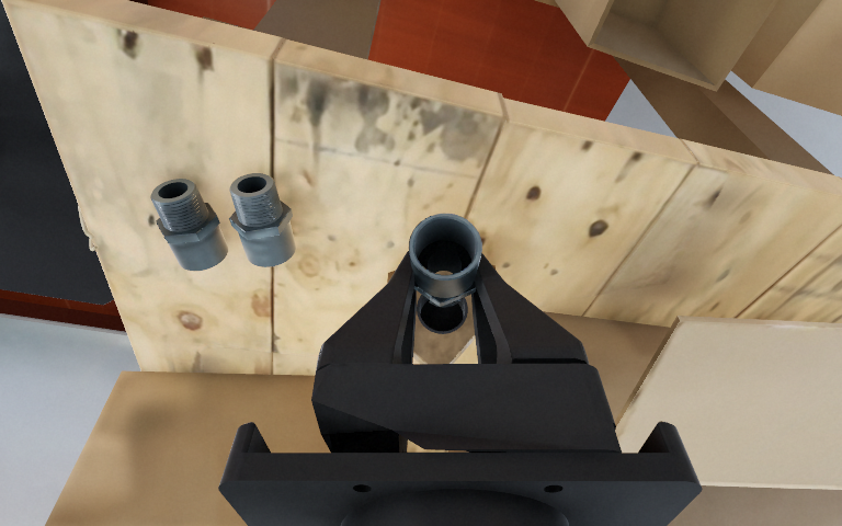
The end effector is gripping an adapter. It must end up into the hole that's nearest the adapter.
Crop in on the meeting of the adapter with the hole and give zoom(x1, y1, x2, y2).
zoom(380, 220, 520, 360)
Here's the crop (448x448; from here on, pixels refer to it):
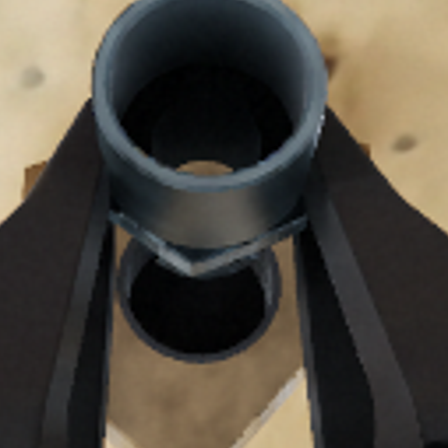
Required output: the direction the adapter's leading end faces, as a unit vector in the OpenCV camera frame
[0.03, 0.37, 0.93]
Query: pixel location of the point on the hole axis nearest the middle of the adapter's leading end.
[203, 225]
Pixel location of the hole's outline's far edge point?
[204, 213]
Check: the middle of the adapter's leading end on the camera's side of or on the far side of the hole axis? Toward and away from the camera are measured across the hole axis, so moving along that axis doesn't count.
Far side
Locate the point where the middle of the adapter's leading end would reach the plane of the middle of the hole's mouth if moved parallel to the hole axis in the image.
[199, 265]
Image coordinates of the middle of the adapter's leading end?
[203, 206]
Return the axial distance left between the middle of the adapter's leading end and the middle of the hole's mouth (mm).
29
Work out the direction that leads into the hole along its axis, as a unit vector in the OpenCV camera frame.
[0.02, 0.36, 0.93]
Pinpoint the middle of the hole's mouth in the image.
[198, 282]
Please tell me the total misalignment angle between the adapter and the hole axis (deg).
1
